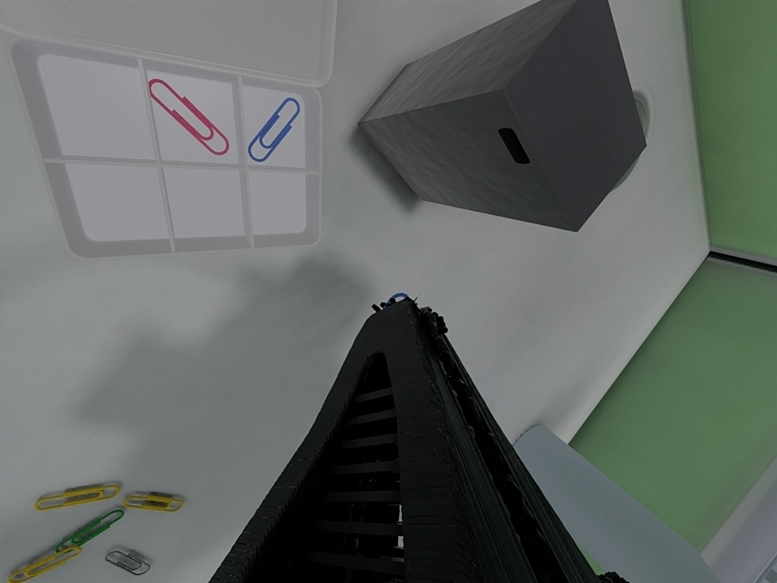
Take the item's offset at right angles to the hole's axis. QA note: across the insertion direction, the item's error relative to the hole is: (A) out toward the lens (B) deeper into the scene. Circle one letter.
B
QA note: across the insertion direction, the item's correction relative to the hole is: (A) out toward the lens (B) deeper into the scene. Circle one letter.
A
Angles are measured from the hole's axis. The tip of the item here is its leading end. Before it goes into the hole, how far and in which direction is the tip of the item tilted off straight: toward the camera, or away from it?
4° toward the camera
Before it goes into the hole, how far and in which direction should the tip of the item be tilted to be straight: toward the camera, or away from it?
4° away from the camera
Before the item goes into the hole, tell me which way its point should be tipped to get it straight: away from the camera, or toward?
Away
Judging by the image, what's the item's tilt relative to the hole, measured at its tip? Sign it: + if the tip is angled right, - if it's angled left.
-4°
